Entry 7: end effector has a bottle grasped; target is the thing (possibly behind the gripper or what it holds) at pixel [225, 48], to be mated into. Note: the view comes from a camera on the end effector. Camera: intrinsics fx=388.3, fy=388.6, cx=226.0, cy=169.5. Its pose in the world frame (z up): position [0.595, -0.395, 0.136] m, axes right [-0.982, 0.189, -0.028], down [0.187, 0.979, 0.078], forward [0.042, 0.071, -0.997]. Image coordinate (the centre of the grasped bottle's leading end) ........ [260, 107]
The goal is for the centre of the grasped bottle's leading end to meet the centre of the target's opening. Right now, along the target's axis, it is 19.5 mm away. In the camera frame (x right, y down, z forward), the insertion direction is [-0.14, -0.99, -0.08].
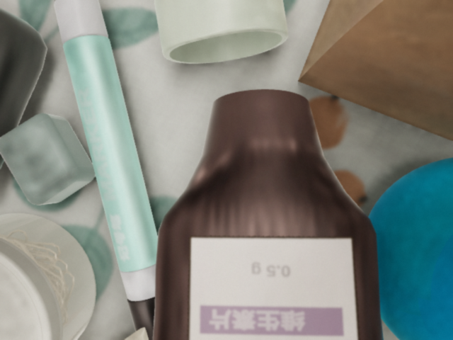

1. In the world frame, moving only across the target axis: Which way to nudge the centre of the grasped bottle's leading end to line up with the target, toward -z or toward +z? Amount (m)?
+z, 0.005 m
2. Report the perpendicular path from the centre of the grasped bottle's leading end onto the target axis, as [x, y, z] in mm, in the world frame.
[8.6, -0.4, 4.7]
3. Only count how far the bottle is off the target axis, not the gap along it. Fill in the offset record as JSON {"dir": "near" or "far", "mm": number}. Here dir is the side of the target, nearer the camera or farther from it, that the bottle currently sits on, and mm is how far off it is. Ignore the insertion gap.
{"dir": "far", "mm": 5}
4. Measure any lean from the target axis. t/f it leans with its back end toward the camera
true
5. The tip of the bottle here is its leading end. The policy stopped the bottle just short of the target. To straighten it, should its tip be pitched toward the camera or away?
Its tip should be pitched toward the camera.
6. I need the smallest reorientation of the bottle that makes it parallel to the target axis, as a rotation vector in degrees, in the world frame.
[-16, 1, 8]
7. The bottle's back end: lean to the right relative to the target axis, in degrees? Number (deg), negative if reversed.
-8
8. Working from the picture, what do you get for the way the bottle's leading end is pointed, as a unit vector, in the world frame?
[-0.19, -0.95, -0.26]
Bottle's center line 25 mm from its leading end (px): [260, 182]
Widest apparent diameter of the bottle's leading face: 99 px
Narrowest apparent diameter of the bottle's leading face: 34 px
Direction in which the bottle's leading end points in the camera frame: [0.02, -0.98, 0.19]
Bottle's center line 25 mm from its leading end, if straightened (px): [270, 182]
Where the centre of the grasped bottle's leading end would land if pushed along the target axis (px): [252, 47]
